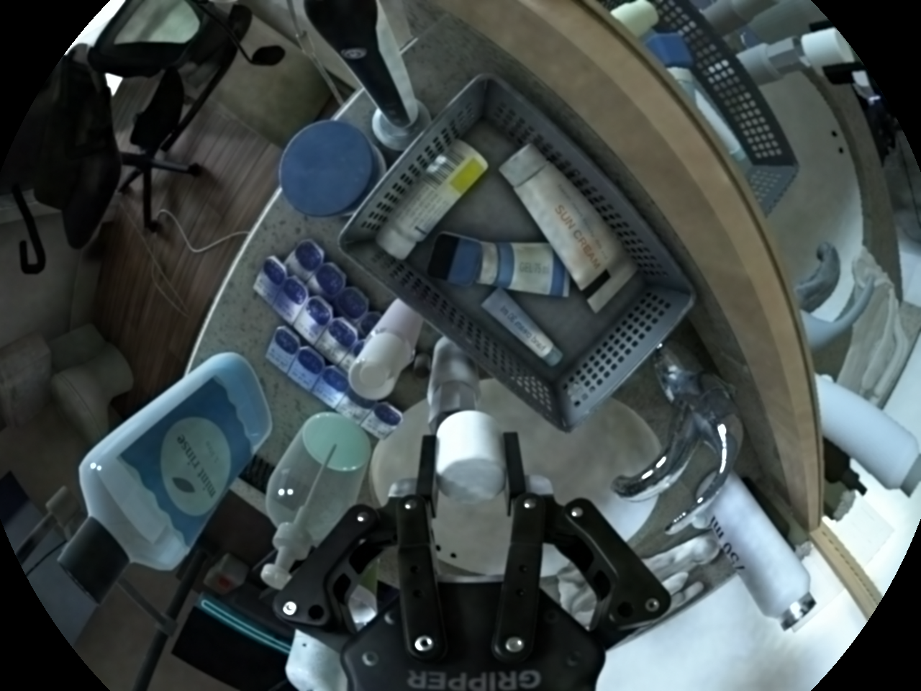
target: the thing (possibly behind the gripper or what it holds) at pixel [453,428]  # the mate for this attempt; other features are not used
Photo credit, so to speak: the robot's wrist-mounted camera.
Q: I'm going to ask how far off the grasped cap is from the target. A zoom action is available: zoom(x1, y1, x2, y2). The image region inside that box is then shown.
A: zoom(400, 350, 540, 490)
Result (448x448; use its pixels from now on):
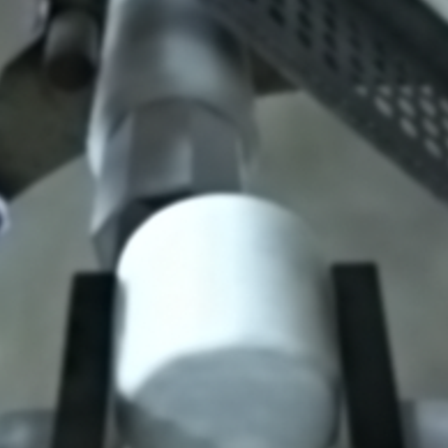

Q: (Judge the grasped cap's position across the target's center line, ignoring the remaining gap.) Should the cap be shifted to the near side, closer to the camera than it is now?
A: No

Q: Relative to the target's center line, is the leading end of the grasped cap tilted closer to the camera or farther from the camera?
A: closer

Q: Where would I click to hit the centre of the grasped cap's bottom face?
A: (223, 274)

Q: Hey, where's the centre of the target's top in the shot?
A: (172, 251)

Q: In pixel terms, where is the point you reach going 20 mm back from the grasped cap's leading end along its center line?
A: (227, 356)

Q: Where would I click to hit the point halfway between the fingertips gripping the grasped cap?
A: (228, 306)

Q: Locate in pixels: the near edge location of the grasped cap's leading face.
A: (223, 189)

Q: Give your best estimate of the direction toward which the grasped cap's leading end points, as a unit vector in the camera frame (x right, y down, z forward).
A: [0.00, -0.40, 0.92]

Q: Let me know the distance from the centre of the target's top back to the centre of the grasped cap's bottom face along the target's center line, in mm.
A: 11.6

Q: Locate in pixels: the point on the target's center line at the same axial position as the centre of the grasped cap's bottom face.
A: (172, 290)

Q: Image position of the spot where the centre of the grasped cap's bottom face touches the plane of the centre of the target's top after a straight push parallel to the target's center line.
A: (221, 235)
